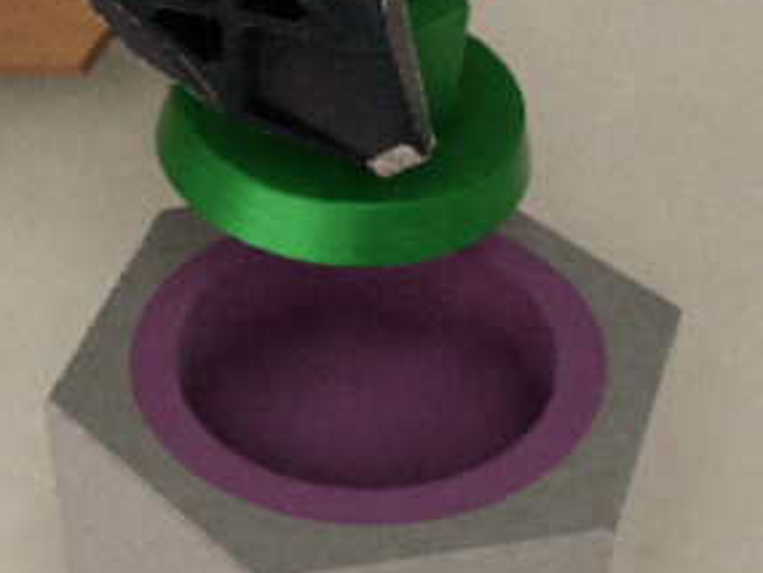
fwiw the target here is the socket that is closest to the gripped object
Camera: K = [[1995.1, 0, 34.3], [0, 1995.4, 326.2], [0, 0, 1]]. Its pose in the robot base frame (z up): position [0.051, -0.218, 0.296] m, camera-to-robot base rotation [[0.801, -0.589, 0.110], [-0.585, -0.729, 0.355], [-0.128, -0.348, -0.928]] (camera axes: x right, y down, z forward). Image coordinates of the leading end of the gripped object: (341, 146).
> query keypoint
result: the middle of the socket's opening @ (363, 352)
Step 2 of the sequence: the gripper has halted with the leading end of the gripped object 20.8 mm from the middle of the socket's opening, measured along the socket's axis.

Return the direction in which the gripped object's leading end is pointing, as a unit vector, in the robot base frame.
[-0.35, -0.28, -0.89]
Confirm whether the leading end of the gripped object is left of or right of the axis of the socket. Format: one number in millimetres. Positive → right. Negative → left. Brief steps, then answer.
Leading end at (341, 146), socket at (363, 352)
Gap along the axis ≈ 20.8 mm
Pushed straight in, it lands at (341, 287)
Its miss has a component of 22.5 px left
Scale that way ≈ 8.68 px/mm
Offset = 22.5 / 8.68 = 2.6 mm
Answer: -2.6
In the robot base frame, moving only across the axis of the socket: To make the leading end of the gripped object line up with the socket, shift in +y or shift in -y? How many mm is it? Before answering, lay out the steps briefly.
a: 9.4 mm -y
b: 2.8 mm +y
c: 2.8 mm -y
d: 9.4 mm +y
Move right ≈ 2.6 mm, along [0.77, -0.64, 0.02]
Move away from the camera ≈ -11.4 mm, along [0.57, 0.68, -0.47]
y: 2.6 × -0.64 + -11.4 × 0.68 = -9.4 mm
Answer: a
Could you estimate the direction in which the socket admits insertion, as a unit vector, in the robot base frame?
[-0.29, -0.37, -0.88]
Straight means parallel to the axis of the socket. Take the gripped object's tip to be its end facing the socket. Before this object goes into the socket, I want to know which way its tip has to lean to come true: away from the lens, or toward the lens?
Toward the lens
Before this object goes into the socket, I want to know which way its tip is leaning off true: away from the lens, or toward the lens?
Away from the lens
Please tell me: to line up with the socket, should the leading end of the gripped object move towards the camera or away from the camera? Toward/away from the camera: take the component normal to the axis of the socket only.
Towards
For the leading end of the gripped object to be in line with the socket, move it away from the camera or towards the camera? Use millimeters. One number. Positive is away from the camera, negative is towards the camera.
-11.4
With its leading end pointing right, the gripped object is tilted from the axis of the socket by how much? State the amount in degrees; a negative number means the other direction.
-6
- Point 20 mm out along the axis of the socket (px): (365, 215)
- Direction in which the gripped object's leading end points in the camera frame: [0.00, 0.72, 0.69]
